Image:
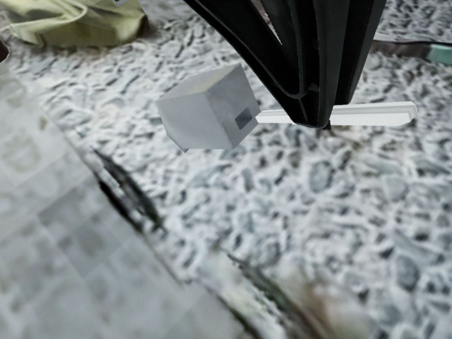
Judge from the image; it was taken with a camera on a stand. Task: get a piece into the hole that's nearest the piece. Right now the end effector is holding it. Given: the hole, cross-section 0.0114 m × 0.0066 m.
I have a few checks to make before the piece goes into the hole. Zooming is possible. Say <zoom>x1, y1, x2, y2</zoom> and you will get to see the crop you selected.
<zoom>210, 50, 320, 160</zoom>
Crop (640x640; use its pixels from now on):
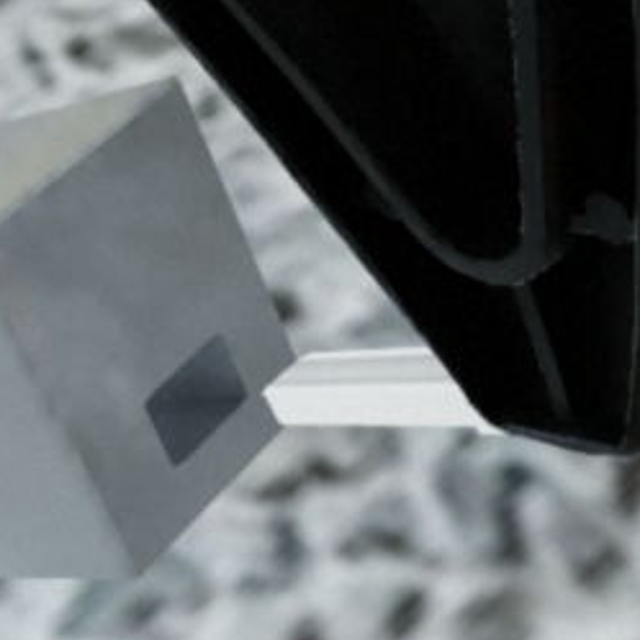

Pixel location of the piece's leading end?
[290, 388]

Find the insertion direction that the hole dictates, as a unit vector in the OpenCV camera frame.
[-0.69, -0.06, 0.72]

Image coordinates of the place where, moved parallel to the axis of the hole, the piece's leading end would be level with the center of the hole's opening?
[174, 398]

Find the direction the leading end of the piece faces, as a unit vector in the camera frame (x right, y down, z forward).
[-0.50, -0.14, 0.85]

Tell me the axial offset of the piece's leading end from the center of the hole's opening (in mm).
12.4 mm

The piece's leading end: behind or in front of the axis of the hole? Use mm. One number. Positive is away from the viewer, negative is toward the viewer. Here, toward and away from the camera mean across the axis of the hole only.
-2.8

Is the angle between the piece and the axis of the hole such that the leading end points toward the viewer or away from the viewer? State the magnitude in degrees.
Away, 14.0 deg

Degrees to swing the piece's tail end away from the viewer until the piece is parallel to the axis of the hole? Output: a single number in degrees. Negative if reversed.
14.0

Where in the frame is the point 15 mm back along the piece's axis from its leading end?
[418, 385]

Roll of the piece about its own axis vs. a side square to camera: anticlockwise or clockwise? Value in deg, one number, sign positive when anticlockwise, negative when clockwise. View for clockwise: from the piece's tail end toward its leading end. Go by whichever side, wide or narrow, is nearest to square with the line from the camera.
33.7

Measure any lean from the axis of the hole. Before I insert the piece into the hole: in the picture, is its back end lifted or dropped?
Dropped

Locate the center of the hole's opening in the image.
[197, 399]

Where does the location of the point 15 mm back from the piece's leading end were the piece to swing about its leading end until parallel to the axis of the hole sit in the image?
[453, 374]
